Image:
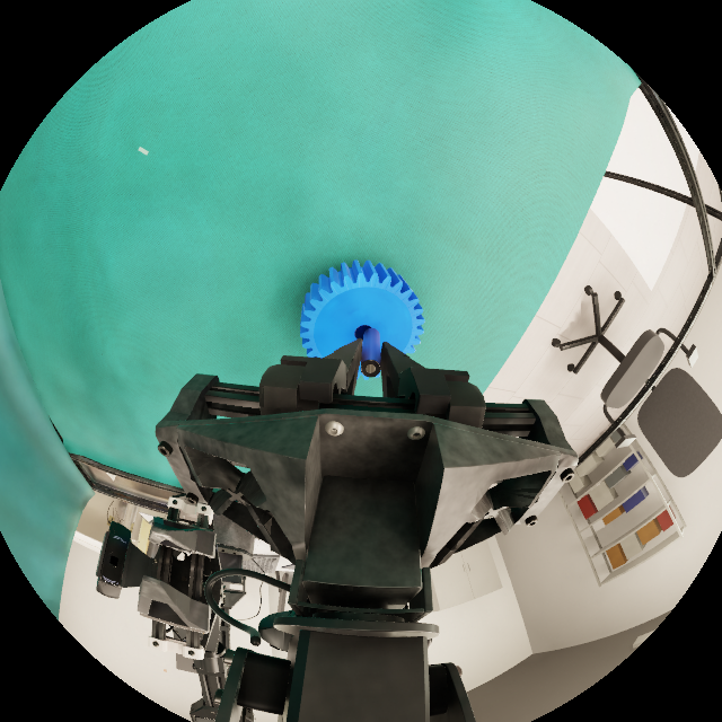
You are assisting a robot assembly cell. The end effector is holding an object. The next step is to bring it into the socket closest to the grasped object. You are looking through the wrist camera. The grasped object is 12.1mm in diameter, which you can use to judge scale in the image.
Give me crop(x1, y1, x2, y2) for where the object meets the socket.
crop(320, 270, 440, 390)
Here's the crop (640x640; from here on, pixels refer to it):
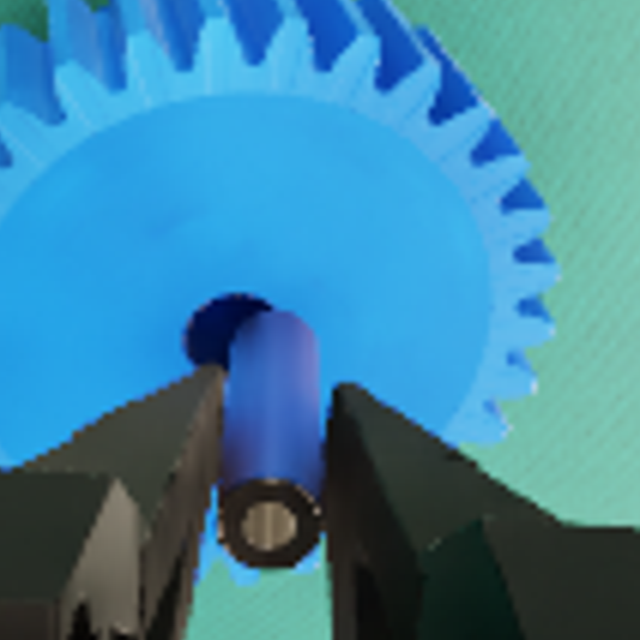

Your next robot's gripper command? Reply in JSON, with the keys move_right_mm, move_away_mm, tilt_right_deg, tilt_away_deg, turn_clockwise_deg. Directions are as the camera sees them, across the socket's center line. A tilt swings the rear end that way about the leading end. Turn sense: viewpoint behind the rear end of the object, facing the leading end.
{"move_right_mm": -5.2, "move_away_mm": -1.6, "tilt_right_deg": 7, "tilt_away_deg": 14, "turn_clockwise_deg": 0}
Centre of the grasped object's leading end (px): [274, 348]
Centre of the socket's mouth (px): [234, 337]
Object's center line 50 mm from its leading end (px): [269, 512]
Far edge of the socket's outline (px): [245, 376]
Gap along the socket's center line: 3.0 mm
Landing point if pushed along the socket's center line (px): [271, 337]
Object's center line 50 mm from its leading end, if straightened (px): [345, 580]
